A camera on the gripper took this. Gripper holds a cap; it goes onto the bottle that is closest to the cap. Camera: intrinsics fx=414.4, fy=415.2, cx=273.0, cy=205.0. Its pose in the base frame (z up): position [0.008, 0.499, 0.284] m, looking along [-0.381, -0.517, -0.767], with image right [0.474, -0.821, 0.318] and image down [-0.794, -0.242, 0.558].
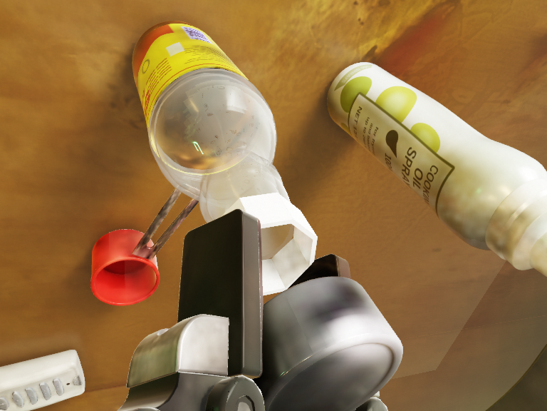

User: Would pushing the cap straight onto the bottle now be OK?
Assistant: No. Swing the cap's tail end 4° nearer to the camera, pivoting on its leading end. Then push it straight on.
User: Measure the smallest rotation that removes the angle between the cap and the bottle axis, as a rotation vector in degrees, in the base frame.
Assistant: [-4, 2, 0]
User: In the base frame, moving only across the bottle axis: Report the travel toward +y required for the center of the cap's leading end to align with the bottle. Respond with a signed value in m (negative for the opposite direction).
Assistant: -0.0001
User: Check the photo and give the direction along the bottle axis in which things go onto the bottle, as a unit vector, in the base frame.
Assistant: [0.00, 0.00, -1.00]
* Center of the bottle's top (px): (270, 260)
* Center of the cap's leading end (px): (301, 325)
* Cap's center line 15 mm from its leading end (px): (329, 380)
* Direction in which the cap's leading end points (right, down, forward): [-0.36, -0.59, 0.72]
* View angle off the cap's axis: 60°
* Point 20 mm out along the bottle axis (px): (295, 313)
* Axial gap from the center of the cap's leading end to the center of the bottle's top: 0.0243 m
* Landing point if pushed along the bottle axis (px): (270, 260)
